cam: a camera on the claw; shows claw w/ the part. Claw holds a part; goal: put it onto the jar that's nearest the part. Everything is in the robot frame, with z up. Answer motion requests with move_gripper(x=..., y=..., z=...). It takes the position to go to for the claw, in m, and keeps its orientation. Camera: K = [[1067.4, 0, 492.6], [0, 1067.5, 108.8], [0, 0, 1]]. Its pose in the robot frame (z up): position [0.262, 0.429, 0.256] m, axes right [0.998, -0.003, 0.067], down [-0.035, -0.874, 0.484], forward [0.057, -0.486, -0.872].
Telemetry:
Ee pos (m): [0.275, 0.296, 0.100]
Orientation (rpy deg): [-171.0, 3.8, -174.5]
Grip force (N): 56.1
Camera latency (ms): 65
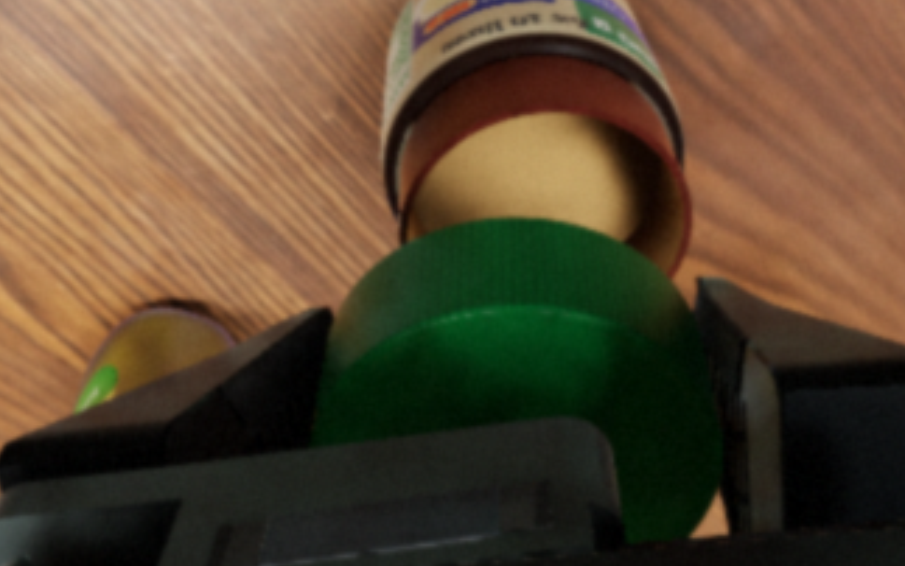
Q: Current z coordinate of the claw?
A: 0.100
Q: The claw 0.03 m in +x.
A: move_gripper(x=0.305, y=0.296, z=0.100)
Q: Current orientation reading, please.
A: [-171.0, 3.8, -174.5]
